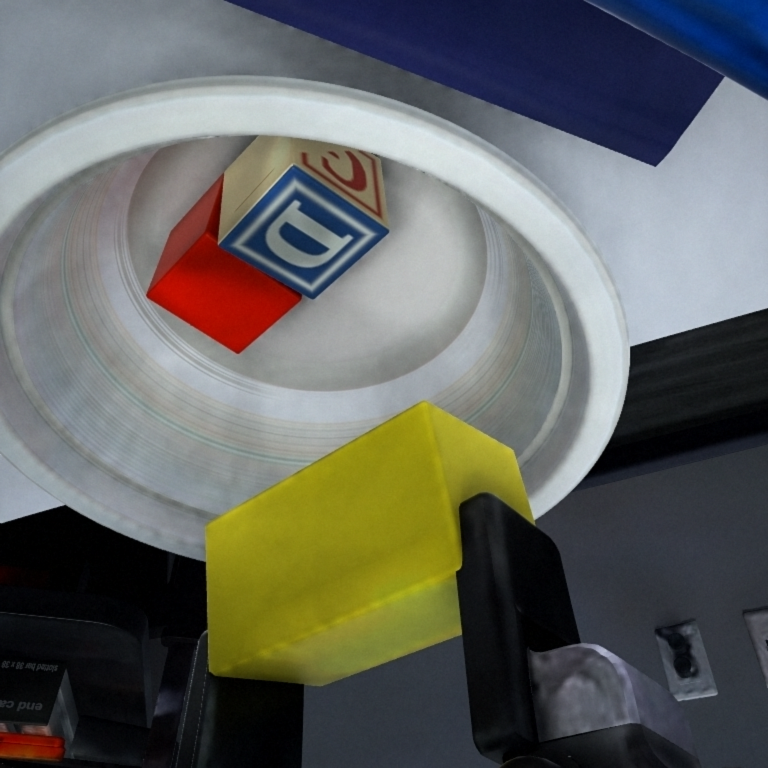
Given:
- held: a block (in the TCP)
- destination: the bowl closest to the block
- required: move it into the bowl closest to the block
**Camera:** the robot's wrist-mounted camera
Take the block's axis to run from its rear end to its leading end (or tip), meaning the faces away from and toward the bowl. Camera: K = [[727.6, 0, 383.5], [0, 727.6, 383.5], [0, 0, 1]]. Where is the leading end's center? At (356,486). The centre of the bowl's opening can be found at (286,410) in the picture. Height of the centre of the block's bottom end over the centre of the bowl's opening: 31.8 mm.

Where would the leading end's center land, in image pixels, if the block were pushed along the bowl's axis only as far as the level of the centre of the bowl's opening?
(362,368)

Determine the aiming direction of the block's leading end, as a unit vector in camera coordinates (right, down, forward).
[-0.16, -0.82, 0.55]

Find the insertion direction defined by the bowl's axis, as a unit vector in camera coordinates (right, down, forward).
[0.02, -0.72, 0.69]

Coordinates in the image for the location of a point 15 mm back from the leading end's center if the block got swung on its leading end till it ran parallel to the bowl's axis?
(352,555)

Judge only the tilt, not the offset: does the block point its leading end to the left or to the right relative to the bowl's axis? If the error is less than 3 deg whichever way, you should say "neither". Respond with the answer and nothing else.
left

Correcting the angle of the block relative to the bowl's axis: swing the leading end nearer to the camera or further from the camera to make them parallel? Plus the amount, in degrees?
8.2 deg further

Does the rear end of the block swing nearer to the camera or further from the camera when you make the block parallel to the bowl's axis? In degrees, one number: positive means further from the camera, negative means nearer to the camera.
-8.2

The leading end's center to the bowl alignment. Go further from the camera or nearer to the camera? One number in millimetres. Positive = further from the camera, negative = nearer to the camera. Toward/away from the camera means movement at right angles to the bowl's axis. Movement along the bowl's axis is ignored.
+16.8
